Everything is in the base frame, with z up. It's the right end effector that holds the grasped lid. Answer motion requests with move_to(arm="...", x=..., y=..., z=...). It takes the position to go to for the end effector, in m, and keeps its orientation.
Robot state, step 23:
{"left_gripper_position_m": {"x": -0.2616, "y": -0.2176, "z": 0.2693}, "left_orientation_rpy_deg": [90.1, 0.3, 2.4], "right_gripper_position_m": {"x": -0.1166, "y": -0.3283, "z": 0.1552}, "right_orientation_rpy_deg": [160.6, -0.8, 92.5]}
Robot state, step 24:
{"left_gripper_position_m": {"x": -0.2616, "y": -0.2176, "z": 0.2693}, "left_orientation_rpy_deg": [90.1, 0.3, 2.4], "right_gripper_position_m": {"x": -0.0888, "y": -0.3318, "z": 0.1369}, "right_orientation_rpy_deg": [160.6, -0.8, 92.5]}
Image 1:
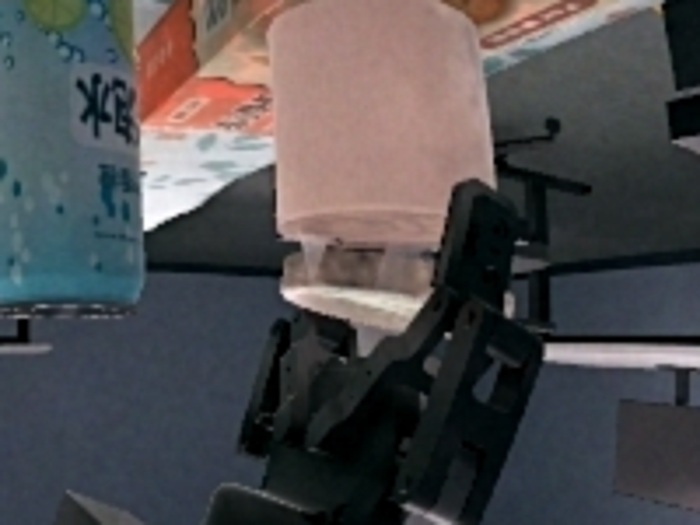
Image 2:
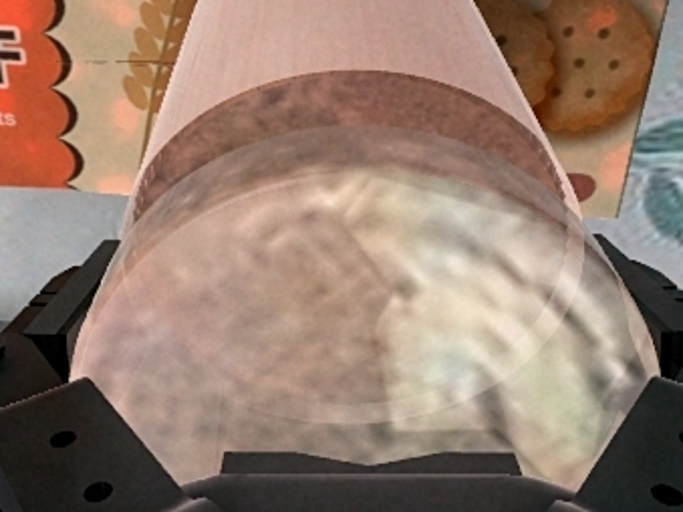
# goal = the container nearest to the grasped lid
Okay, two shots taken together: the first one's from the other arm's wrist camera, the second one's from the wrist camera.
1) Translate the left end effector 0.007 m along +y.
move_to(arm="left", x=-0.2616, y=-0.2106, z=0.2693)
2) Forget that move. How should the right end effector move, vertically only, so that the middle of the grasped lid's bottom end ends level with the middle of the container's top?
move_to(arm="right", x=-0.0888, y=-0.3318, z=0.1181)
